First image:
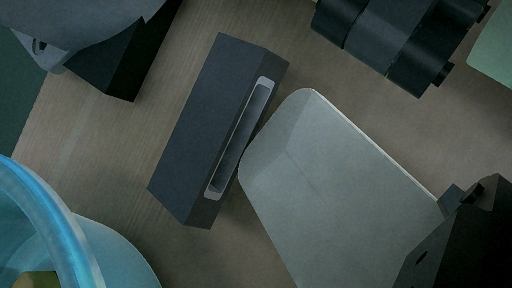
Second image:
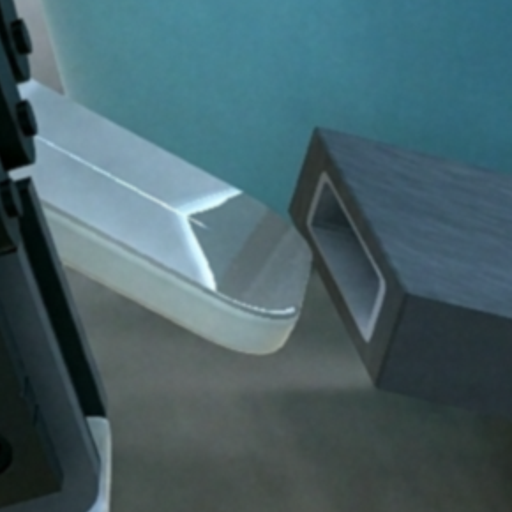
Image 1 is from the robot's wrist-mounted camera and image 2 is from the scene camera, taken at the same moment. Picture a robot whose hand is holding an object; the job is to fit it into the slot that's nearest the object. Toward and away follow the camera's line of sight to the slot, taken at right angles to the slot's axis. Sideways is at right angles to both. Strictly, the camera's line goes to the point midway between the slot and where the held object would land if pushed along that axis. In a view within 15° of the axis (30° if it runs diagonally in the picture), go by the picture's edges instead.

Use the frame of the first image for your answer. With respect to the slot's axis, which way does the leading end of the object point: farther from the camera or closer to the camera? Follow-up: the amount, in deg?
Farther, 10°

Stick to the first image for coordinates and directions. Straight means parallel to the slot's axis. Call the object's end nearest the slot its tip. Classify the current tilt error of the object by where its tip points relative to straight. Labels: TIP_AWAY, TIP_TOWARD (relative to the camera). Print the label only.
TIP_AWAY

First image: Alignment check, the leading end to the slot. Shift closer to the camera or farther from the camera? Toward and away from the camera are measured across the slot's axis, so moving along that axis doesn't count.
Closer

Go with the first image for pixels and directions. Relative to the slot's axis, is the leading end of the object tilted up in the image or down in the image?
Up

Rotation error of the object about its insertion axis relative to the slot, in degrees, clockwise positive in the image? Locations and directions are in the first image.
+5

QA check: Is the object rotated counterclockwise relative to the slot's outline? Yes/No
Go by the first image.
No
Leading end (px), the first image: [269, 127]
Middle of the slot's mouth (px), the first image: [239, 139]
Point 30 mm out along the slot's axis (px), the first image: [281, 166]
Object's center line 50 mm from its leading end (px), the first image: [320, 191]
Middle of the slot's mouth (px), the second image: [344, 253]
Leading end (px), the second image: [299, 301]
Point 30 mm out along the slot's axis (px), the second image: [165, 209]
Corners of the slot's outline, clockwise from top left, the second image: [325, 177], [382, 281], [364, 334], [310, 226]
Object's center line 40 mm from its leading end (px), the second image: [74, 181]
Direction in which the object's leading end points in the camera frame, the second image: [0.88, 0.47, 0.08]
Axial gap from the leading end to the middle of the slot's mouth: 8 mm
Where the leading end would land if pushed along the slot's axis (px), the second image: [344, 312]
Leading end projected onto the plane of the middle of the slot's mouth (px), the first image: [259, 121]

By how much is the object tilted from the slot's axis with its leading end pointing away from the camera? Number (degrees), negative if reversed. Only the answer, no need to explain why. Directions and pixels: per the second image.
-9

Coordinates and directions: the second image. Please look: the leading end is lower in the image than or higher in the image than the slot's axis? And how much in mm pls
Lower, 9 mm
